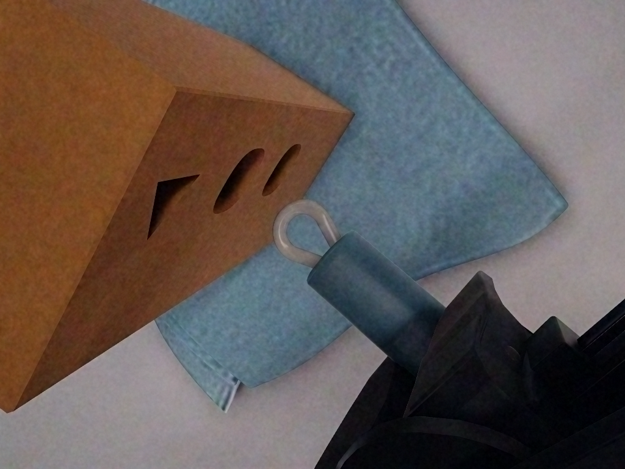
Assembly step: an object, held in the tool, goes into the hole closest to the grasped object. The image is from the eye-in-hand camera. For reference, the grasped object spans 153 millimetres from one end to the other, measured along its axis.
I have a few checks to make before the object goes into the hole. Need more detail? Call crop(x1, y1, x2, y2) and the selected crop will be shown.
crop(90, 30, 470, 410)
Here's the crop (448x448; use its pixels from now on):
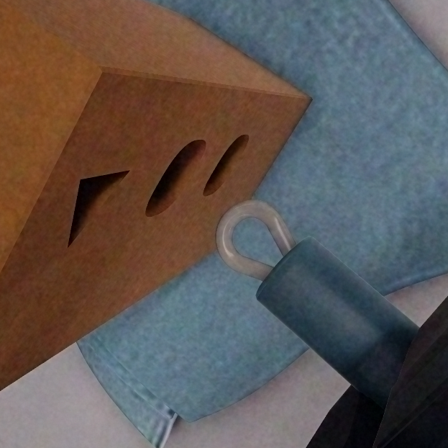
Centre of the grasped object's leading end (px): (223, 213)
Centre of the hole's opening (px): (176, 178)
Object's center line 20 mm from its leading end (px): (314, 292)
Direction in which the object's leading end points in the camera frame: [-0.75, -0.65, 0.09]
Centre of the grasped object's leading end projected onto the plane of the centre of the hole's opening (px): (171, 178)
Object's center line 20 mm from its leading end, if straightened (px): (322, 282)
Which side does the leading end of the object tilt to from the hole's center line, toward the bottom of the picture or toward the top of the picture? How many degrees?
6° up
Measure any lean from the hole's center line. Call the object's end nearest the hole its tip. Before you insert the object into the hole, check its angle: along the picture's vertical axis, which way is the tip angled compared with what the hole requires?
Up
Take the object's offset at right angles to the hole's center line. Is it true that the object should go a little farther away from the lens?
Yes
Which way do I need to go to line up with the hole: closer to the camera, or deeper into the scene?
Deeper into the scene.
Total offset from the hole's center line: 2.9 mm
